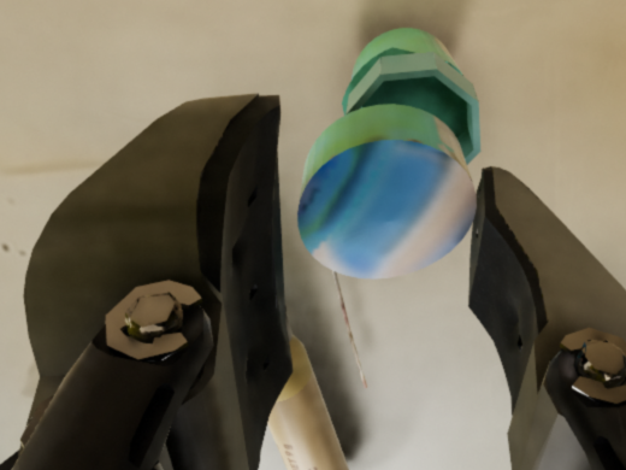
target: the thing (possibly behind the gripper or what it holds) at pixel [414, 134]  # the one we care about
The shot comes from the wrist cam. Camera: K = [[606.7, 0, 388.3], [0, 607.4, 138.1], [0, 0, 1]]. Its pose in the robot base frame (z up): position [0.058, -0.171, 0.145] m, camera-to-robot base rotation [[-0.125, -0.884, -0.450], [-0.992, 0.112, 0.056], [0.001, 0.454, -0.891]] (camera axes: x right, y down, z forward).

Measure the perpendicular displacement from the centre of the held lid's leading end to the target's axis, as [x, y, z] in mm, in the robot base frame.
[5.1, -6.9, 0.0]
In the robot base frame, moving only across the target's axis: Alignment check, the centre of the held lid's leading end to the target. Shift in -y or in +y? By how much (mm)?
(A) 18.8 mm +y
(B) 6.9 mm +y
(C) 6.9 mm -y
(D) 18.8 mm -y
C
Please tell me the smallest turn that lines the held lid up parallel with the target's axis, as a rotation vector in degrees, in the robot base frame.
[0, 4, 0]
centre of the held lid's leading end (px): (382, 175)
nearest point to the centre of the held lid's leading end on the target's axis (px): (415, 148)
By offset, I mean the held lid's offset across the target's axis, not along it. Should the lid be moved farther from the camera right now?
No
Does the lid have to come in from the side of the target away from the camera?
Yes
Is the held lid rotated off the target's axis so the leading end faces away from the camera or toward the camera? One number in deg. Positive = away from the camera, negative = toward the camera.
-4
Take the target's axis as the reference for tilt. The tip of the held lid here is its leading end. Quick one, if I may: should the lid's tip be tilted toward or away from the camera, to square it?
Away
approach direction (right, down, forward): [0.00, -0.45, 0.89]
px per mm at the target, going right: 5.0
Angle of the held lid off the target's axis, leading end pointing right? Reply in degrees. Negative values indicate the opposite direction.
0
